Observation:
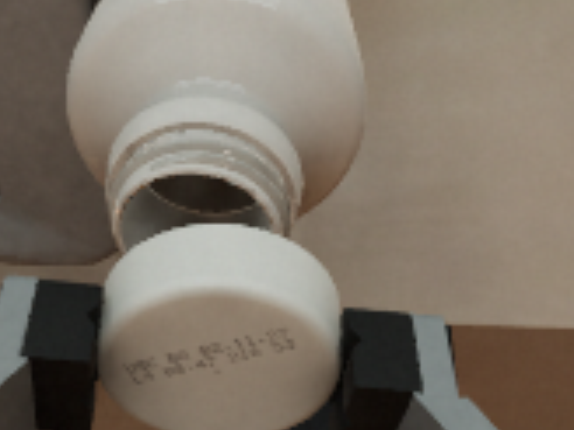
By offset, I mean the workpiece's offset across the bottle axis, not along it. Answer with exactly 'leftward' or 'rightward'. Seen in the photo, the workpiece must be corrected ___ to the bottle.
leftward
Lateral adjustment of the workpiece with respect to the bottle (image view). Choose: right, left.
Left
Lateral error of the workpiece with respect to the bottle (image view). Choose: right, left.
Right
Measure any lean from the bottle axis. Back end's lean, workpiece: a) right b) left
a
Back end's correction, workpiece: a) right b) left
b
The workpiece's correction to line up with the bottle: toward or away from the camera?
Away
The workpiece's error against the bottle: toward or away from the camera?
Toward
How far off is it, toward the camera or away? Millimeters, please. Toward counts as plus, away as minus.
+11 mm
